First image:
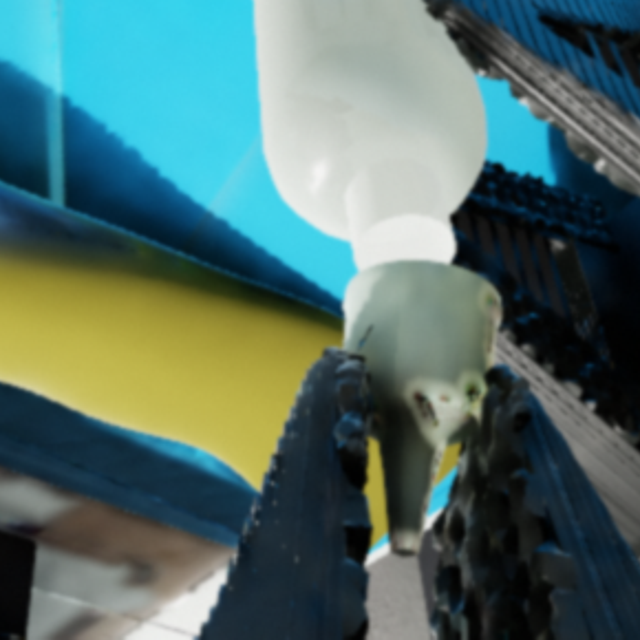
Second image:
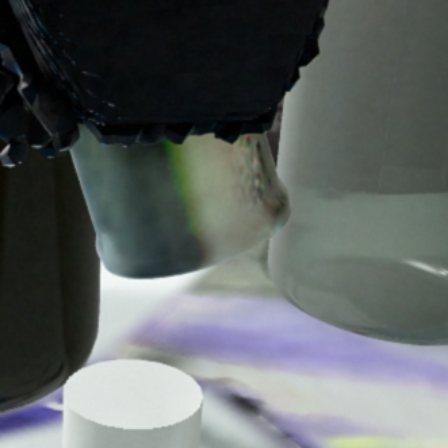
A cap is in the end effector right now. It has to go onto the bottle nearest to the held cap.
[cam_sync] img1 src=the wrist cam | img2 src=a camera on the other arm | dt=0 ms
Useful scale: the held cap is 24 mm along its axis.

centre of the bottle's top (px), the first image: (405,252)
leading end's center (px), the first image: (423,300)
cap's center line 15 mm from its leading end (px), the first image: (410,451)
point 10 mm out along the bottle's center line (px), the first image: (419,322)
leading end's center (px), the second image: (195,234)
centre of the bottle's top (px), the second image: (133,392)
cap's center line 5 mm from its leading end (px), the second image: (176,172)
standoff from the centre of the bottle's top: 12.0 mm
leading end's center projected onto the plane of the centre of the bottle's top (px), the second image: (186,373)
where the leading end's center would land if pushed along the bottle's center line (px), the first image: (405,215)
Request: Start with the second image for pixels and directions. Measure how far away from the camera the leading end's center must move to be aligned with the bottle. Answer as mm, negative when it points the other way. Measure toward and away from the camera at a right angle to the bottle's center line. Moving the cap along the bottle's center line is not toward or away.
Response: -3.5
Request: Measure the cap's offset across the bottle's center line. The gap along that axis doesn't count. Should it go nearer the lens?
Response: Yes
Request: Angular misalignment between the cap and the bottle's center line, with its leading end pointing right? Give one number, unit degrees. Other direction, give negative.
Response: +19.2
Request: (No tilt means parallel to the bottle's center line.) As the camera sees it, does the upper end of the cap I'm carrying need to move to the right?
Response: Yes
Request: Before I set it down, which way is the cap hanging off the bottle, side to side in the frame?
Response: Right
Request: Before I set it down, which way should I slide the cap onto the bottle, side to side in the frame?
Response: Left
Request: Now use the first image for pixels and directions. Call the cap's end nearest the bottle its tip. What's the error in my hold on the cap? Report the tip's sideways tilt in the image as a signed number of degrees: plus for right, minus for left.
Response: 14.4°
